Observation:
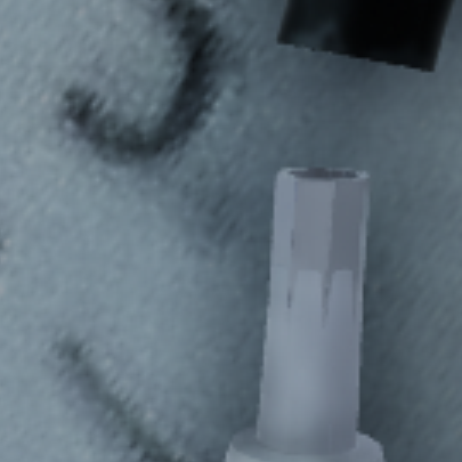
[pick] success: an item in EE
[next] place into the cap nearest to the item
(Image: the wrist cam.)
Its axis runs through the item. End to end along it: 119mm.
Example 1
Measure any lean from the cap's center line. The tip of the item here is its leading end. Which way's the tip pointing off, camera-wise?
Toward the camera.

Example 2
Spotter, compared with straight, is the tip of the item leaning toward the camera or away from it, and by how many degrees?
Toward the camera, 4°

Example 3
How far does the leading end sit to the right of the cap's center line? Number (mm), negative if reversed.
-0.1

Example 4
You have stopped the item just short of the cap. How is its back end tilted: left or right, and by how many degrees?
Right, 10°

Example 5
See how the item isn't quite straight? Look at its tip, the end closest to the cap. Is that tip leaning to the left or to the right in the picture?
Left
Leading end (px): (323, 174)
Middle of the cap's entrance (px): (354, 57)
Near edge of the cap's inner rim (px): (354, 57)
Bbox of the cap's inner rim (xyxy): [301, 47, 407, 67]
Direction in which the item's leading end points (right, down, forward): [-0.01, -0.96, -0.28]

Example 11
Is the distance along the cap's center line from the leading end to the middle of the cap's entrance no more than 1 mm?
No
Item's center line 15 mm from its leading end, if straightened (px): (286, 323)
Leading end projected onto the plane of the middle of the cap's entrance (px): (352, 57)
